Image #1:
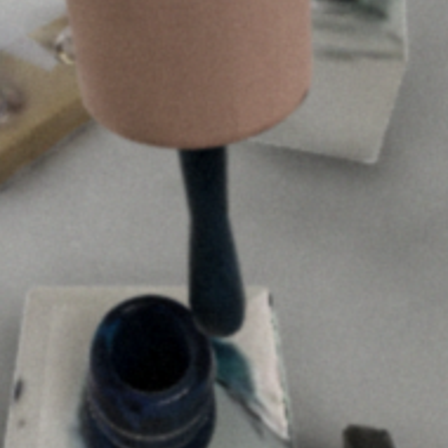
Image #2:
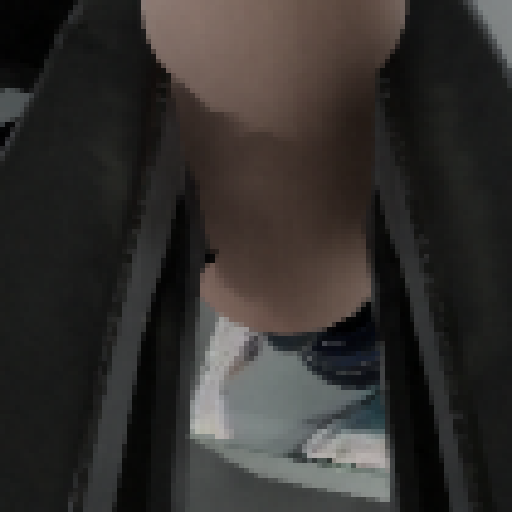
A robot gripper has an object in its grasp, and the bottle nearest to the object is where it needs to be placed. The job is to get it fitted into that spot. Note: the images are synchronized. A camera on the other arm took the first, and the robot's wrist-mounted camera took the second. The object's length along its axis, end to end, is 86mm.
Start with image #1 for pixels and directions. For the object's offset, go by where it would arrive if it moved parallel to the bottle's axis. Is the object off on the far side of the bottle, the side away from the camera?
No
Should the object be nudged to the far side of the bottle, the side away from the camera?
Yes
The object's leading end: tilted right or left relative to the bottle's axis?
Right
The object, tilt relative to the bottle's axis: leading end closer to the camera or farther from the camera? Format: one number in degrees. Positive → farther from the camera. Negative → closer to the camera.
-9
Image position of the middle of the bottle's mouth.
[150, 346]
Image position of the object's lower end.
[219, 324]
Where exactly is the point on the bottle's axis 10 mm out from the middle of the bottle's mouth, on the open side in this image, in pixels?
[151, 287]
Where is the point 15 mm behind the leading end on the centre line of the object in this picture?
[206, 189]
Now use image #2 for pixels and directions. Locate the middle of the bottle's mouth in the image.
[338, 294]
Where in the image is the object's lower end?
[291, 335]
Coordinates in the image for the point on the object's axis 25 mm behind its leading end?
[286, 239]
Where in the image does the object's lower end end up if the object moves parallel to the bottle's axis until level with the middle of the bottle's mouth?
[307, 350]
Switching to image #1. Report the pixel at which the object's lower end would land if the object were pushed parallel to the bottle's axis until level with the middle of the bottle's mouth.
[215, 360]
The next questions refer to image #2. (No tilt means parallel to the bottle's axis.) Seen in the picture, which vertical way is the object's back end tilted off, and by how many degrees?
Up, 4°
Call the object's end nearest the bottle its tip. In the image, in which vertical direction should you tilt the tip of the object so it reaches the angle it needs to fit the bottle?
Up
